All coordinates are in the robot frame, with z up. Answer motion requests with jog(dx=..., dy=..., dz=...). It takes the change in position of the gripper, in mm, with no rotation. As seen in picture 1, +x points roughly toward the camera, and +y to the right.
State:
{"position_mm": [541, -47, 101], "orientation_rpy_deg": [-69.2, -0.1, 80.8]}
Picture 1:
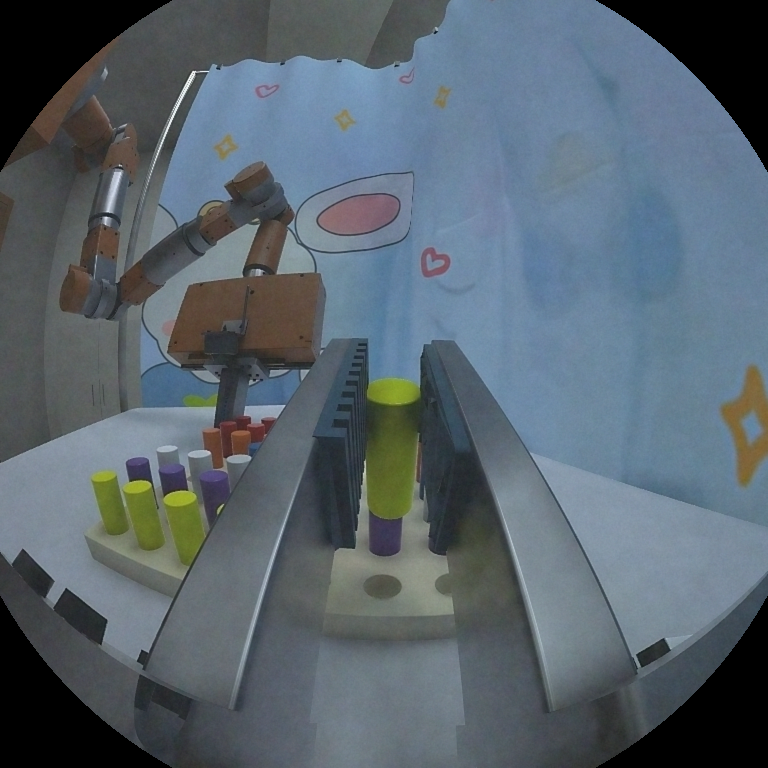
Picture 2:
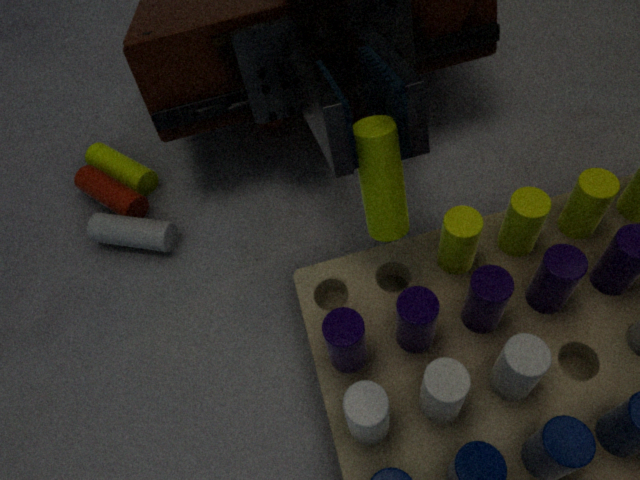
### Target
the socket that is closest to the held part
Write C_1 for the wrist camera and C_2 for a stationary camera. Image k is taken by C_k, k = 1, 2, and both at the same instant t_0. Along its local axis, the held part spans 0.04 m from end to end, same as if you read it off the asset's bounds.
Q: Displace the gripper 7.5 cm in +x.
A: jog(dx=75, dy=0, dz=0)
